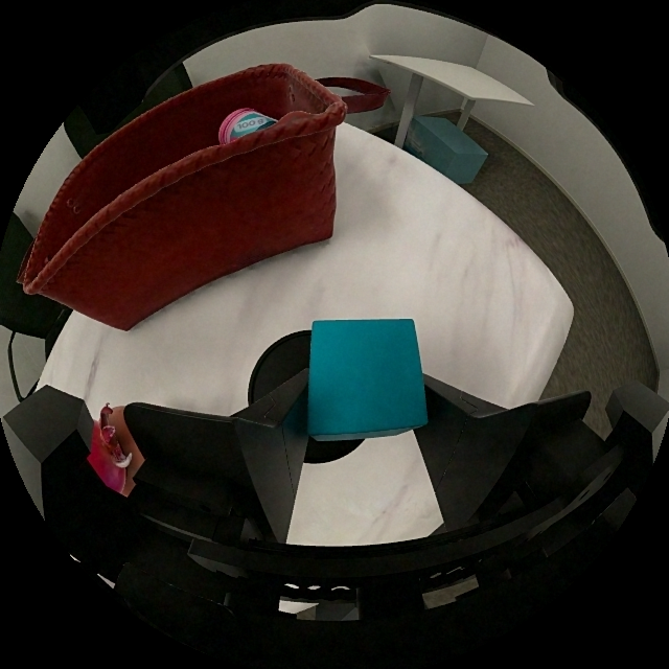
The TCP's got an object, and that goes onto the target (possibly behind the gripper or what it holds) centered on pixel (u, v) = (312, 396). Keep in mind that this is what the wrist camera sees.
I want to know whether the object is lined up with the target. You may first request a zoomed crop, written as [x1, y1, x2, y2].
[160, 180, 520, 540]
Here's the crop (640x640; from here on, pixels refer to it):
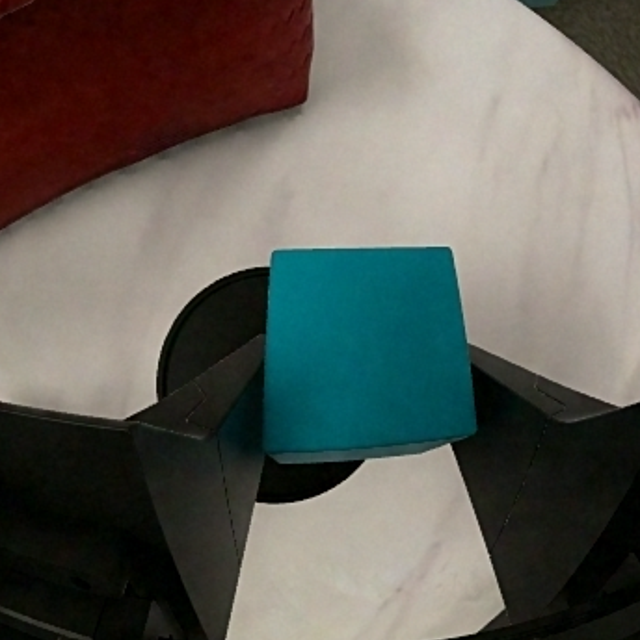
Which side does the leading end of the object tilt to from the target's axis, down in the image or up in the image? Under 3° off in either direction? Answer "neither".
Down
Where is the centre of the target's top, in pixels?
(270, 384)
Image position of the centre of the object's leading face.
(351, 386)
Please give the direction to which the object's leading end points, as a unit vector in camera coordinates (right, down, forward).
[-0.03, 0.48, 0.87]
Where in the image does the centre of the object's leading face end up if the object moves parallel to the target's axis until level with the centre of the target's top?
(340, 383)
